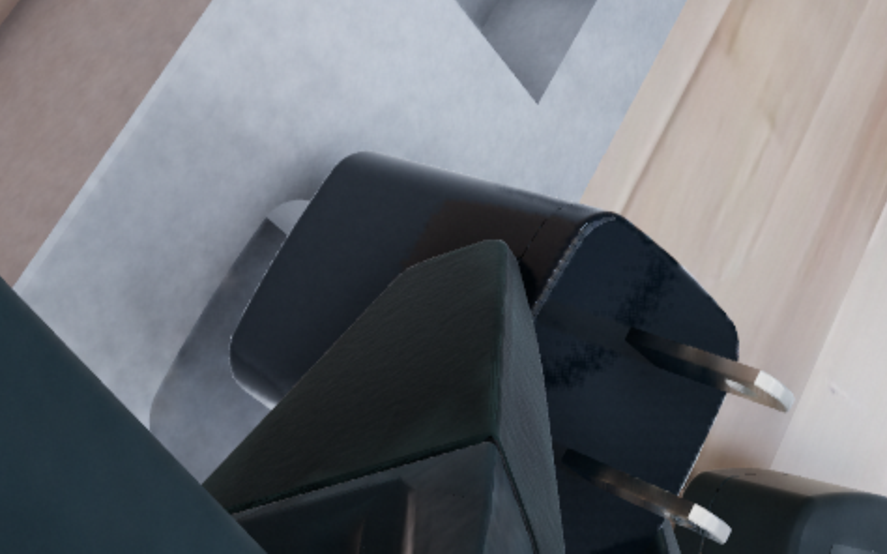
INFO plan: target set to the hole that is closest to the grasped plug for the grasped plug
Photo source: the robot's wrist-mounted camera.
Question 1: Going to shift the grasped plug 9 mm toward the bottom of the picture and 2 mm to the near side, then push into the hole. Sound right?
Not yet. Tilt the grasped plug's tail end 3° toward the top of the picture and 5° to the far side, pivoting on its leading end. Turn it 4° clockwise, as seen from its tail end. Then make that move, and push it straight in.
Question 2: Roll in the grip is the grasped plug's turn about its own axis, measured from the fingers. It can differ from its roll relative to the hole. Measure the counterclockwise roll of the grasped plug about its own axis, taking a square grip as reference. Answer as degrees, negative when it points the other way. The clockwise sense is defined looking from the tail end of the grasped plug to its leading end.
14
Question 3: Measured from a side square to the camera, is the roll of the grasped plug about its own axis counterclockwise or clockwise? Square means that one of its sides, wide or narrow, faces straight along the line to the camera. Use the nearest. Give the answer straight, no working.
Clockwise
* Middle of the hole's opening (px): (302, 374)
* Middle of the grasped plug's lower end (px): (371, 310)
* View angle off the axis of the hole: 43°
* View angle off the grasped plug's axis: 40°
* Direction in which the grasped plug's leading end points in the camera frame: [-0.67, -0.17, 0.72]
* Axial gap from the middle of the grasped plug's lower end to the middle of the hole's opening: 6 mm
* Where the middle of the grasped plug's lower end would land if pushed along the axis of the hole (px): (337, 300)
